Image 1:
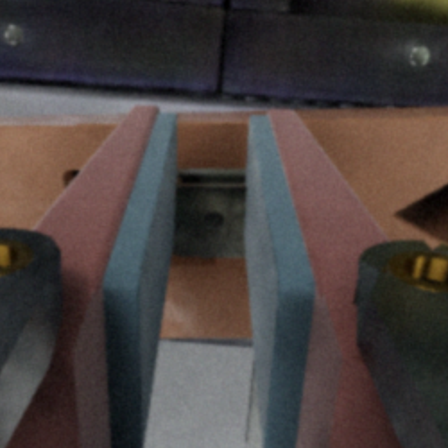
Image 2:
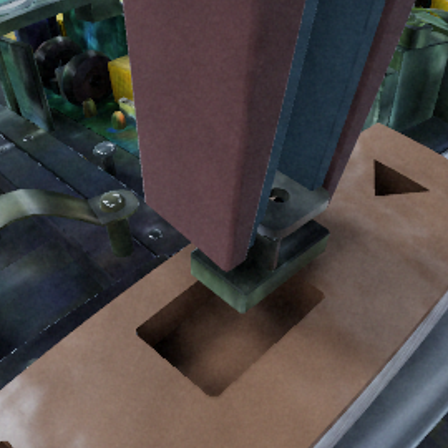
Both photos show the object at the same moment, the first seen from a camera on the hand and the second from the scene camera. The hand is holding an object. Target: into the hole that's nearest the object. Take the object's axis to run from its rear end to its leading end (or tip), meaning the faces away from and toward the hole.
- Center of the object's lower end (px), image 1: [198, 203]
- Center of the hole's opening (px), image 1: [142, 218]
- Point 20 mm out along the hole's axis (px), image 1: [128, 247]
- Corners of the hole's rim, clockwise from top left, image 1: [62, 170], [218, 167], [219, 264], [71, 266]
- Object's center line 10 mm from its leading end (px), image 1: [197, 217]
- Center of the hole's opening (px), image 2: [233, 311]
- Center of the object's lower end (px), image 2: [260, 259]
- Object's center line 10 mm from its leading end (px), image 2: [266, 218]
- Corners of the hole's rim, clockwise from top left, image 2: [132, 331], [247, 243], [327, 295], [213, 400]
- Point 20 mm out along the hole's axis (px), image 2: [235, 222]
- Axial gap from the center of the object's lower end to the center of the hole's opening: 2.4 mm
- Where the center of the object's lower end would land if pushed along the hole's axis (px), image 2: [259, 268]
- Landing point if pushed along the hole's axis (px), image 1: [199, 200]
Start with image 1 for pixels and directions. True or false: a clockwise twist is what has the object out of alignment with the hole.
True
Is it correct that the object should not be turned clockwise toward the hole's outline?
Yes
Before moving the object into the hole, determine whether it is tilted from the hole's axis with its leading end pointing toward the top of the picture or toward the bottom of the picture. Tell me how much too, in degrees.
Up, 3 degrees
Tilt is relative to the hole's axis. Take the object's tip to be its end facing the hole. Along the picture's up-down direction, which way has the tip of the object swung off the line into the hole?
Upward
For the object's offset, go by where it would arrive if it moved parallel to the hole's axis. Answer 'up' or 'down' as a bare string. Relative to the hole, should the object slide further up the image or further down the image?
down
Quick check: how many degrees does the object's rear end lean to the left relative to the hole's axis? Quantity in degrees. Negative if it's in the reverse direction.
-1
